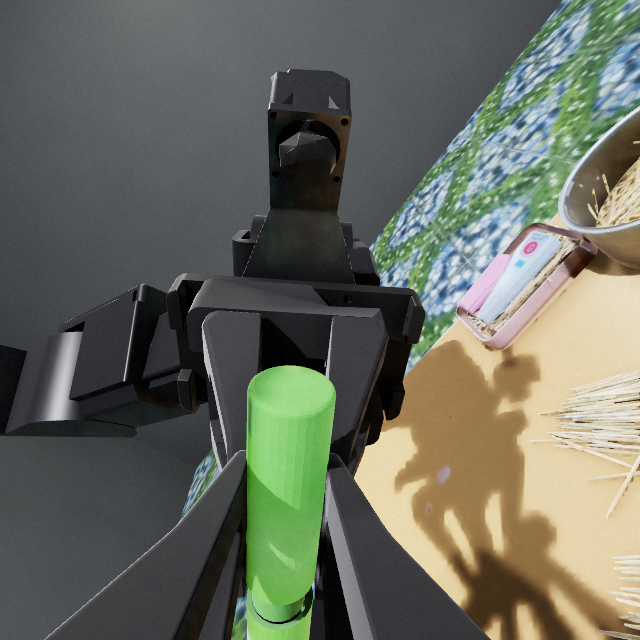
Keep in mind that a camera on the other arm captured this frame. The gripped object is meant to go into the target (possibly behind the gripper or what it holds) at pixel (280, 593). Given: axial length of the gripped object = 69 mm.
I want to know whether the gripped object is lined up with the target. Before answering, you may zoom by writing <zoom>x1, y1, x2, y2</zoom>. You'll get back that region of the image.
<zoom>160, 420, 380, 640</zoom>
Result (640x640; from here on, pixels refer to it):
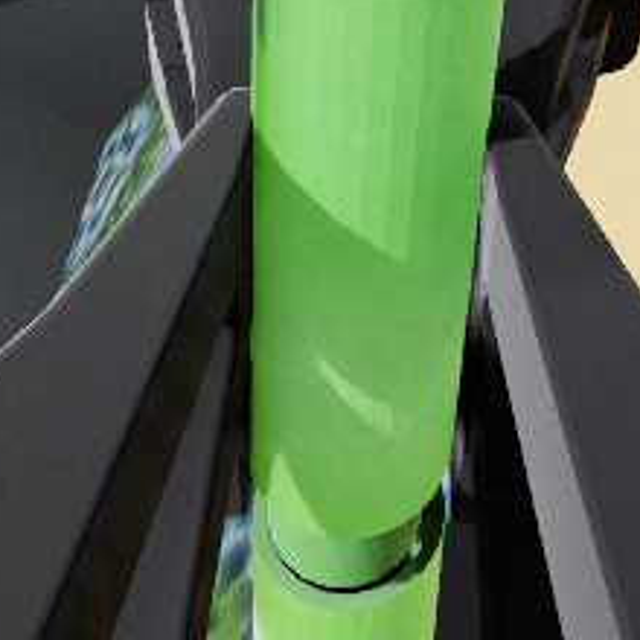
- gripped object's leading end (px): (345,506)
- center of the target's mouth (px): (349,505)
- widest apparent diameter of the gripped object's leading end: 157 px
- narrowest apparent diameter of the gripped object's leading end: 150 px
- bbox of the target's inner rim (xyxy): [266, 427, 429, 593]
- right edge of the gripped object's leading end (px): (421,506)
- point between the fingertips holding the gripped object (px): (351,486)
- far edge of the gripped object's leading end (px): (348,432)
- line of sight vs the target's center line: 31.8 degrees
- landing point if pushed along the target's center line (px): (344,524)
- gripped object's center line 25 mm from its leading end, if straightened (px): (352,325)
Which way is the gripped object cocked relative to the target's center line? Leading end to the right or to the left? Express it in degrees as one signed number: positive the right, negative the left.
-0.9
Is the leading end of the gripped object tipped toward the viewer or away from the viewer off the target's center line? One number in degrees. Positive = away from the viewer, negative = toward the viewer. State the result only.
-1.0
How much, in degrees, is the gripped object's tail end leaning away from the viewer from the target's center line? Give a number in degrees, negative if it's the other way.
1.0
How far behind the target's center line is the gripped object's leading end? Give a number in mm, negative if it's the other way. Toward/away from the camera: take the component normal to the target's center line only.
-1.8
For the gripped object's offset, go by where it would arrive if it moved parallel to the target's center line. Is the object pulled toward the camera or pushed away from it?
pulled
